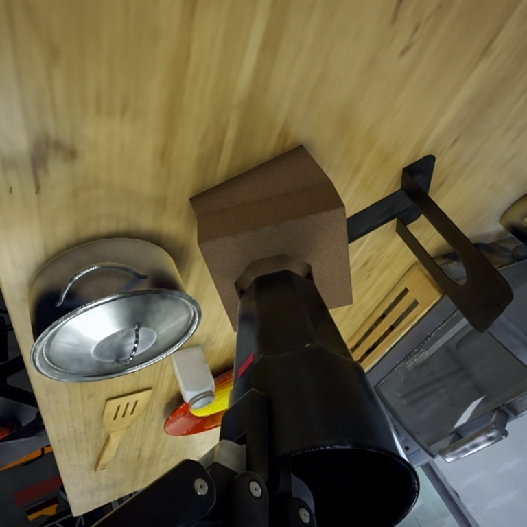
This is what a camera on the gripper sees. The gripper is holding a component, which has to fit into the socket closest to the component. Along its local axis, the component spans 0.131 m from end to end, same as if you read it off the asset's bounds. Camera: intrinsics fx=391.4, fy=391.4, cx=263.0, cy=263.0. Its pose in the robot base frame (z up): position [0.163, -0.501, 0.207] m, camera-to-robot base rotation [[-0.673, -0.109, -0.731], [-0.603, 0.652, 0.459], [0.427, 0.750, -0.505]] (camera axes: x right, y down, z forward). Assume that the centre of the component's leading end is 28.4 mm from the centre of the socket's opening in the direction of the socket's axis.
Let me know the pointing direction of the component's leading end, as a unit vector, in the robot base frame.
[-0.51, 0.11, -0.85]

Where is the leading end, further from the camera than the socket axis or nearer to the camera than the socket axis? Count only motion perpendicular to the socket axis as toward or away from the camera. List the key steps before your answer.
Leading end at [279, 303], socket at [275, 285]
Gap along the axis ≈ 28.4 mm
Pushed straight in, it lands at [273, 274]
Its miss has a component of 11.1 px nearer to the camera
Scale that way ≈ 0.98 px/mm
Offset = 11.1 / 0.98 = 11.3 mm
Final answer: nearer

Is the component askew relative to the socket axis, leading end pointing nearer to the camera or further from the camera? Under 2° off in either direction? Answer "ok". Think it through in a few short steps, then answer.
If it were straight, the component would be seen about 47° from end-on
It's seen about 37° from end-on
Its back end leans 47 - 37 = 10° nearer to the camera, so its leading end points further from the camera
Final answer: further

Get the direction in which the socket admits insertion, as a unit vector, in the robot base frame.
[-0.39, 0.00, -0.92]

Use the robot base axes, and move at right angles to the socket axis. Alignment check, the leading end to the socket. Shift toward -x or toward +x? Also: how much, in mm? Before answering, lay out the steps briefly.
Move to the right ≈ -0.2 mm, along [-0.62, -0.74, 0.26]
Move further from the camera ≈ 11.3 mm, along [-0.68, 0.68, 0.29]
x: -0.2 × -0.62 + 11.3 × -0.68 = -7.6 mm
Final answer: 7.6 mm -x

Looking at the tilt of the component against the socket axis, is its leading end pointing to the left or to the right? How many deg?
0°
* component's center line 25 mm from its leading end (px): [284, 327]
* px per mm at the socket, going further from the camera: 1.0
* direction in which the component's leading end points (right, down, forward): [-0.09, -0.51, 0.85]
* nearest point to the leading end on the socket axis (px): [281, 314]
